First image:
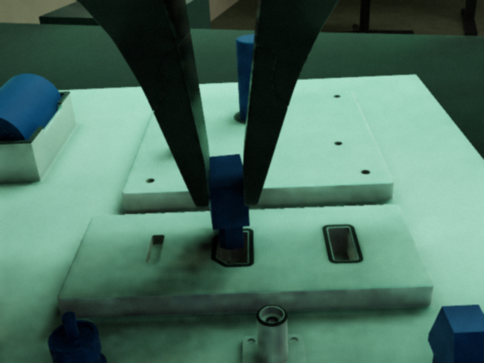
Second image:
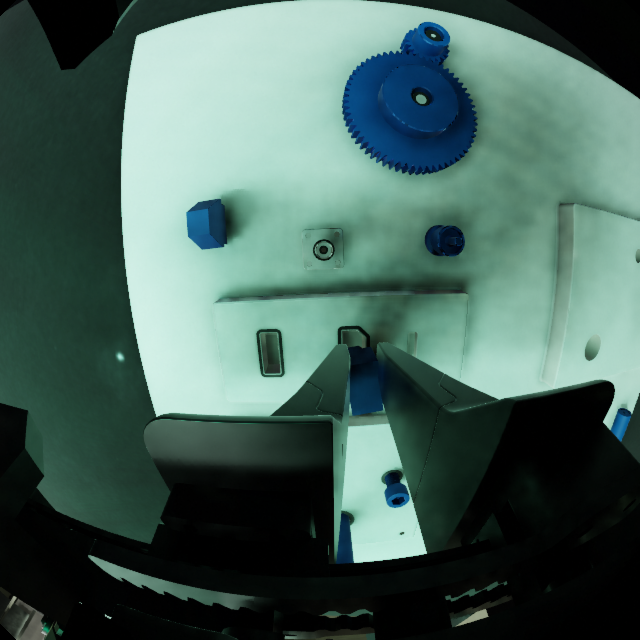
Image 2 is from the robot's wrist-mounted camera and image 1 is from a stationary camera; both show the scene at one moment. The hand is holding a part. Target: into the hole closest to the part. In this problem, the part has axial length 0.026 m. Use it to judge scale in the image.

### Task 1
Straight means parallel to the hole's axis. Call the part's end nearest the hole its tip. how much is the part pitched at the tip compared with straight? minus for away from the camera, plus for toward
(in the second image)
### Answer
-2°

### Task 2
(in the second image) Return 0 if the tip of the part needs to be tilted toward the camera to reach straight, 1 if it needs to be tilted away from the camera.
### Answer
0

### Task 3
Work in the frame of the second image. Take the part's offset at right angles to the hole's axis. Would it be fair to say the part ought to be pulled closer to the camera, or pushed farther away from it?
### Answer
pulled

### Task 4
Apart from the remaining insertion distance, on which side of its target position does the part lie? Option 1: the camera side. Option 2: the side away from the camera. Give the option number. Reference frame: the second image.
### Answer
2

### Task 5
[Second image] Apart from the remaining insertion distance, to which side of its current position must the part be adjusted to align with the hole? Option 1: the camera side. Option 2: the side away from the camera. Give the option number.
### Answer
1
